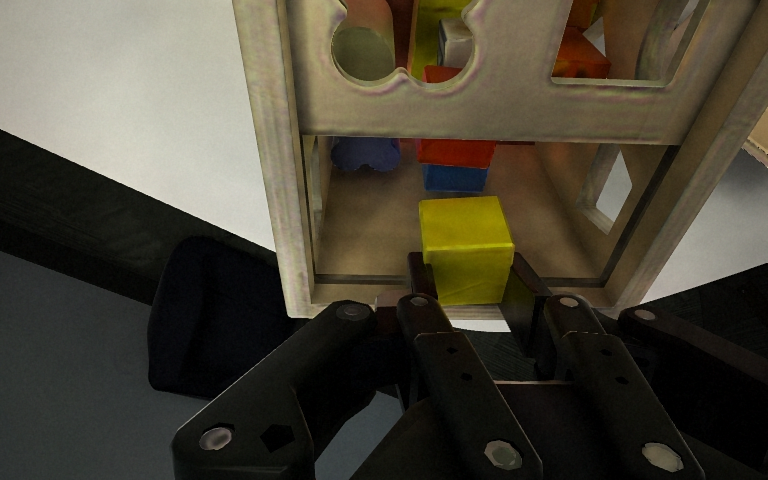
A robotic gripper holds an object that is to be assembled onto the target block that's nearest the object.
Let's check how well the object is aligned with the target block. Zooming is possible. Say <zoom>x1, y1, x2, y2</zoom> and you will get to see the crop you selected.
<zoom>330, 100, 580, 350</zoom>
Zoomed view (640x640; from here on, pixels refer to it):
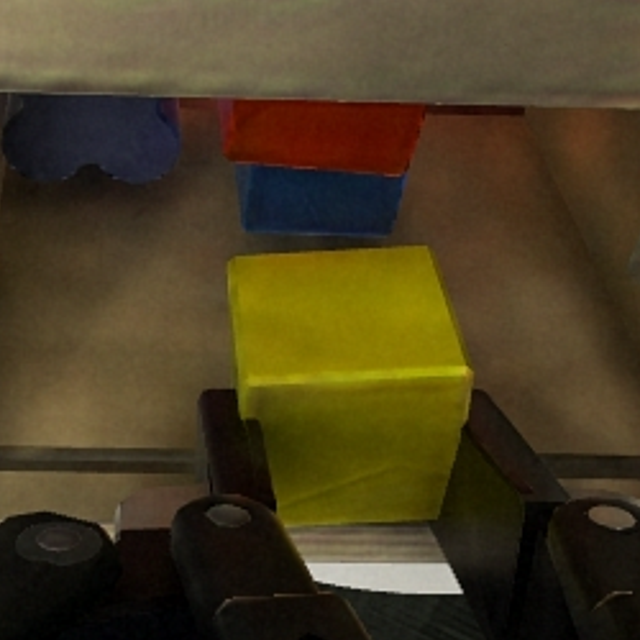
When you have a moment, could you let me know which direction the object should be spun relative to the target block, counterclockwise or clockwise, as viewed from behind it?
Clockwise
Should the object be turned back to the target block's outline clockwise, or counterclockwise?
clockwise
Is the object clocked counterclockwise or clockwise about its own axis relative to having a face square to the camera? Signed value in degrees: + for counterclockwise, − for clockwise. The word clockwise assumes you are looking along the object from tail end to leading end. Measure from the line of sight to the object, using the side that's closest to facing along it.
-10.4
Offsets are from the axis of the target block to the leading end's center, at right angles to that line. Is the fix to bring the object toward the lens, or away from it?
Away from the lens, 3 mm.
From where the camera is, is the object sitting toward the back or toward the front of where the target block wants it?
front
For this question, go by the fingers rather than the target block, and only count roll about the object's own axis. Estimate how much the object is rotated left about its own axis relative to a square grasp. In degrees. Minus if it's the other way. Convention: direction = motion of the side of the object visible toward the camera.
6.0
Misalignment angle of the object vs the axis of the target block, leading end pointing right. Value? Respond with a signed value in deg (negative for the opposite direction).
0.0
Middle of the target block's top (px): [329, 172]
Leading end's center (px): [326, 325]
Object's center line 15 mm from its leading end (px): [339, 392]
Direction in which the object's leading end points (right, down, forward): [0.00, -0.66, 0.75]
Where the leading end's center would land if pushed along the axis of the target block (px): [295, 168]
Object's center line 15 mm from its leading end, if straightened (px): [339, 392]
